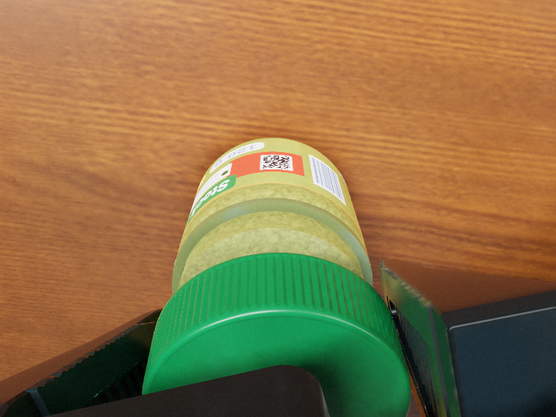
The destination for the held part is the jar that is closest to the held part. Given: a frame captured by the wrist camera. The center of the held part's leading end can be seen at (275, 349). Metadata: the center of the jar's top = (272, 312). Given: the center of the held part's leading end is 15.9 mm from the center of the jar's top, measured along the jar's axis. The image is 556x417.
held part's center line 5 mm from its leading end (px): (275, 363)
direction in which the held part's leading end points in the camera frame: [-0.03, -0.50, 0.86]
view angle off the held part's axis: 46 degrees
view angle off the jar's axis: 39 degrees
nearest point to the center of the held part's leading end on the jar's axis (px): (272, 349)
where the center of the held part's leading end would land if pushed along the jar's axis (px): (274, 312)
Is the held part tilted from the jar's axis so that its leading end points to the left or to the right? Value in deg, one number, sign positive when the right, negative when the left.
-1
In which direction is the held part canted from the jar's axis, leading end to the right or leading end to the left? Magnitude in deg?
left, 1 degree
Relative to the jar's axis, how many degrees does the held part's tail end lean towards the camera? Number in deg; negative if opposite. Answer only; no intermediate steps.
-4
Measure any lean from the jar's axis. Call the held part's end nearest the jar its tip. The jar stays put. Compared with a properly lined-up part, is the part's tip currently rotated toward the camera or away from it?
The tip is rotated 4° toward the camera.
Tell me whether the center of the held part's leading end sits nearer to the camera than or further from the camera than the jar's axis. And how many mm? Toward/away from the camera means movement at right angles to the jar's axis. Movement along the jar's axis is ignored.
0.0 mm
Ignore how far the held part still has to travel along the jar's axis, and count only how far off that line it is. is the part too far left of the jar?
no
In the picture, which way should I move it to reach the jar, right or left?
left
